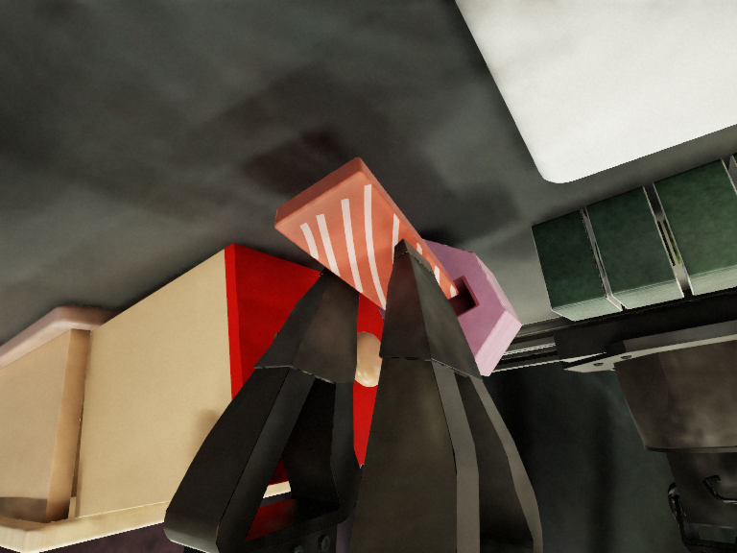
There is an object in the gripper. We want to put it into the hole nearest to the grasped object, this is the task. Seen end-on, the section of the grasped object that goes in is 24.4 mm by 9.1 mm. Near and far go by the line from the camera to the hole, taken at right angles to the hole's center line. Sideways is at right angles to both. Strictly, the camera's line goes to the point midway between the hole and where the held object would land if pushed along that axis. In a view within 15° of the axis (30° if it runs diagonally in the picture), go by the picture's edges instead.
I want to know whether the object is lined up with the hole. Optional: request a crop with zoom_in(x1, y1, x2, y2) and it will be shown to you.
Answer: zoom_in(200, 170, 500, 470)
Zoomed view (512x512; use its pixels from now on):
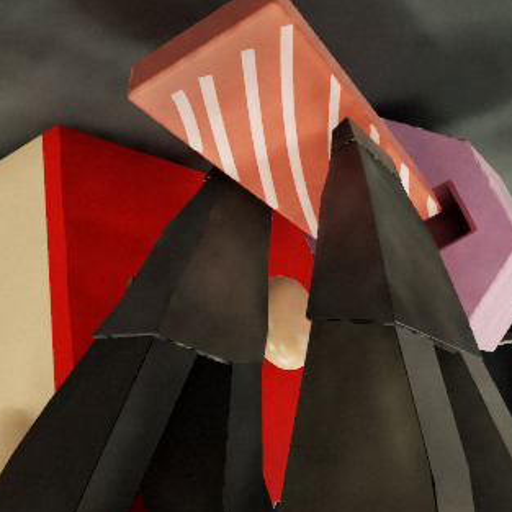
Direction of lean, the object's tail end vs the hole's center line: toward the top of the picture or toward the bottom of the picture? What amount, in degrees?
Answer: Up, 7 deg
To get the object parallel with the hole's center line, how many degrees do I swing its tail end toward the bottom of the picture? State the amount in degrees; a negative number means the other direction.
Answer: 7
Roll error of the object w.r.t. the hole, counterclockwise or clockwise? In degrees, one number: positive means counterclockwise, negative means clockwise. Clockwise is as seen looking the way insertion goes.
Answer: 0
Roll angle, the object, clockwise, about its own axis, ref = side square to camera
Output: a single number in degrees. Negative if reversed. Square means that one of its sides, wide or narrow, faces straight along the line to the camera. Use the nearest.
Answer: 19
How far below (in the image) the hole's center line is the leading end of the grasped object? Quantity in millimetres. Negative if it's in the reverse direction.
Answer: -1.3
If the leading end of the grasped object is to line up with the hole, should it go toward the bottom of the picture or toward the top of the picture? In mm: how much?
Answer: Down, 1.3 mm
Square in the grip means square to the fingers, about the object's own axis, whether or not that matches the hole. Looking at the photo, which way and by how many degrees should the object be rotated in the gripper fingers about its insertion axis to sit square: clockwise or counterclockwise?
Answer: clockwise, 26°
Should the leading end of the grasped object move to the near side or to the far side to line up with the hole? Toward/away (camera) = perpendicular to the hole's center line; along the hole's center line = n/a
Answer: Near side
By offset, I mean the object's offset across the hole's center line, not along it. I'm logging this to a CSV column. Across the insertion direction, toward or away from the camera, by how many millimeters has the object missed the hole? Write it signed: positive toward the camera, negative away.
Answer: -5.1
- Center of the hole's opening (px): (404, 237)
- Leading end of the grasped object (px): (386, 220)
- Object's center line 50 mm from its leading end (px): (288, 125)
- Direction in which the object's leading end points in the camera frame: [0.44, 0.36, 0.82]
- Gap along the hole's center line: 1.3 mm
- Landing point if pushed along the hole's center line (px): (388, 221)
